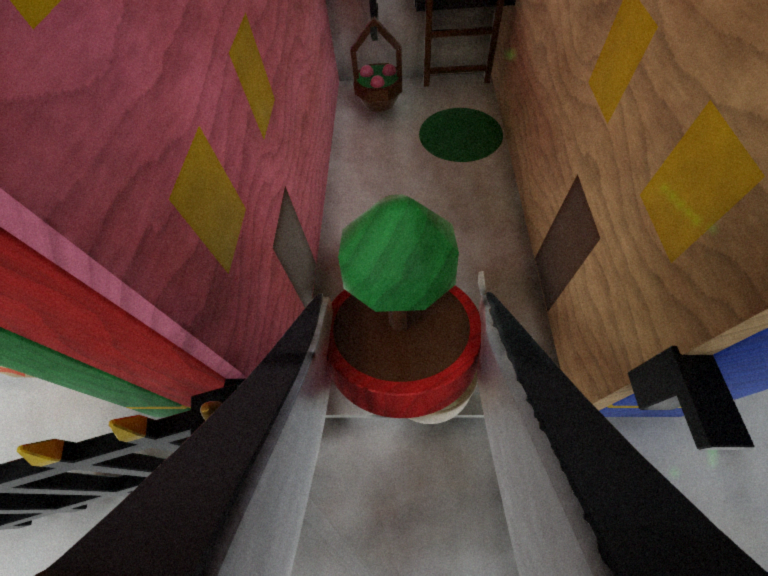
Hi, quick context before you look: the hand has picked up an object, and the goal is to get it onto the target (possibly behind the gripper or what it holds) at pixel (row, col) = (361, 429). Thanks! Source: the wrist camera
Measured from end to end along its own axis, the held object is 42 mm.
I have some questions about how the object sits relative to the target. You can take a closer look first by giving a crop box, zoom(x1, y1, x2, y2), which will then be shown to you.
zoom(240, 206, 610, 576)
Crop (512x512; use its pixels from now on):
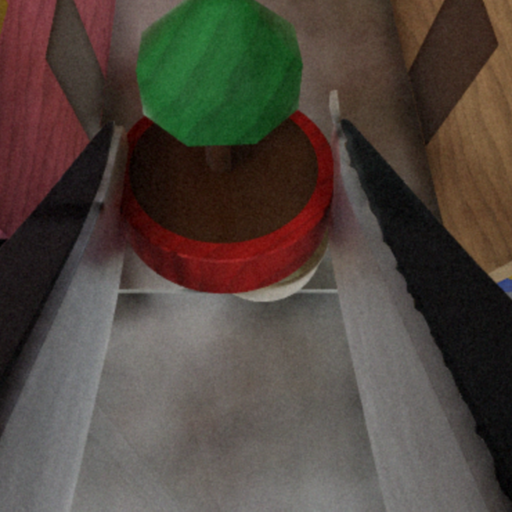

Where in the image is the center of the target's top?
x=262, y=215

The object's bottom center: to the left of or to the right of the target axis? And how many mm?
Left, 7.9 mm

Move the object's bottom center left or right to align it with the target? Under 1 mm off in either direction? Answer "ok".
Right

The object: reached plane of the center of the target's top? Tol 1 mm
No

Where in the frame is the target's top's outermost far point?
x=264, y=153

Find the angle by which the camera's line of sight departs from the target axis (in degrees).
19 deg

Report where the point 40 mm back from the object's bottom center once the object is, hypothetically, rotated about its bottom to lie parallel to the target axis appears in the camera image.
x=216, y=72

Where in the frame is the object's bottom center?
x=223, y=196

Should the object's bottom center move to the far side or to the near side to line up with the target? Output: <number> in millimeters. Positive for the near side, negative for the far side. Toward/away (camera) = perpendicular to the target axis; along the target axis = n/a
-3.4

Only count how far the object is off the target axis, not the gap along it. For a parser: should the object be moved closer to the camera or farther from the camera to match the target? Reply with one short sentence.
It should be moved farther from the camera.

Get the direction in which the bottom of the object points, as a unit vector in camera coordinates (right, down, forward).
[0.06, 0.72, 0.69]

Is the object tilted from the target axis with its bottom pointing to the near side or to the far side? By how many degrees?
Near side, 16 deg

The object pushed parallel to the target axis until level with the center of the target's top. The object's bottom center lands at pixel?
x=225, y=227

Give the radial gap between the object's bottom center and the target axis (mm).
8.6 mm
